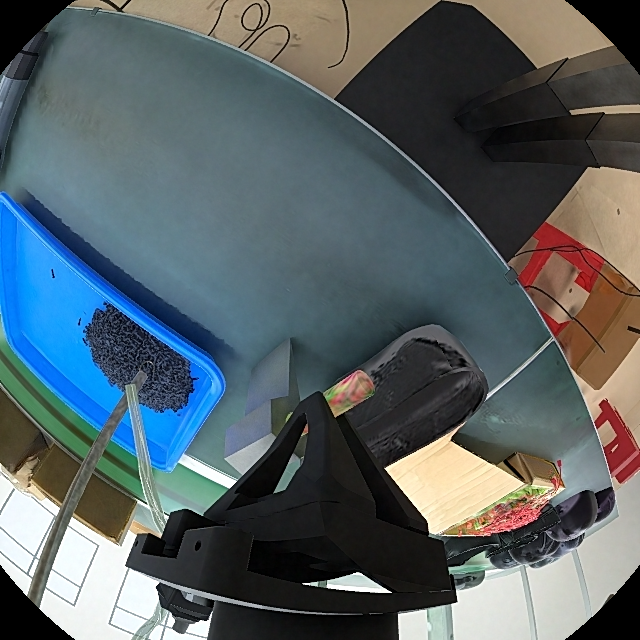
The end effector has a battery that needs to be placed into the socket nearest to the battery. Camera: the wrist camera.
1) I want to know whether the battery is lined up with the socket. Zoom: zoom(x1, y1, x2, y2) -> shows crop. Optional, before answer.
zoom(250, 350, 370, 470)
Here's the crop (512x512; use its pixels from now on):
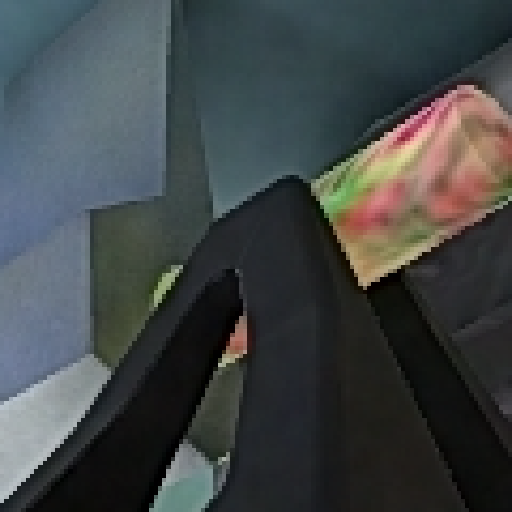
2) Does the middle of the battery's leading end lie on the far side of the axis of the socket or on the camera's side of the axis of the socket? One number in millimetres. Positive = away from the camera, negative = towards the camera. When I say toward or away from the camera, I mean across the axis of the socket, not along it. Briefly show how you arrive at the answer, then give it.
Leading end at (188, 324), socket at (199, 319)
Gap along the axis ≈ 1.6 mm
Pushed straight in, it lands at (180, 329)
Its miss has a component of 21.3 px towards the camera
Scale that way ≈ 4.9 px/mm
Offset = 21.3 / 4.9 = 4.3 mm
Final answer: -4.3
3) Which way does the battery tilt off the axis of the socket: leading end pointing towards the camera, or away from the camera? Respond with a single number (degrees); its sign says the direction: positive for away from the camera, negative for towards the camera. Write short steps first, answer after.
If it were straight, the battery would be seen about 50° from end-on
It's seen about 53° from end-on
Its back end leans 53 - 50 = 3° away from the camera, so its leading end points towards the camera
Final answer: -3
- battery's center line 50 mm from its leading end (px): (501, 133)
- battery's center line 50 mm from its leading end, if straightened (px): (494, 138)
